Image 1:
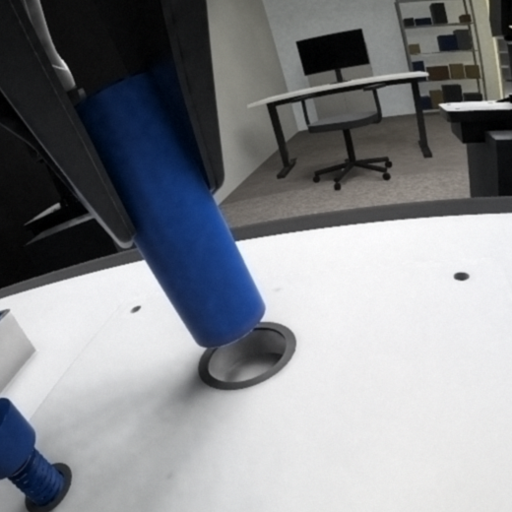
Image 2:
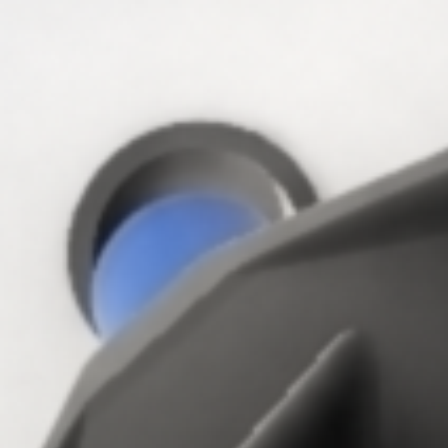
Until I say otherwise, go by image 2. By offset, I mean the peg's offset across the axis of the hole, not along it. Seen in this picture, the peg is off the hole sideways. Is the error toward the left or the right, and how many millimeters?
Toward the left, 1 mm
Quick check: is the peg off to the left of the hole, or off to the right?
It's off to the left.
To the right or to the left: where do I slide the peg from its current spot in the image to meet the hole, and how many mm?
To the right, 1 mm
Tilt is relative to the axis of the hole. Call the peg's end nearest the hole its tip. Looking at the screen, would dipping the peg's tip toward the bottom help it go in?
Yes
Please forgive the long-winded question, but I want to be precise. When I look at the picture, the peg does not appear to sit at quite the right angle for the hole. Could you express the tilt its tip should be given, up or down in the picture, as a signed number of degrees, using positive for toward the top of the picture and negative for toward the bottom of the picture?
-6°
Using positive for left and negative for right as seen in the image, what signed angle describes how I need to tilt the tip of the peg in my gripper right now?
-2°
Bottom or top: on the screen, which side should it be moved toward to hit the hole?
top
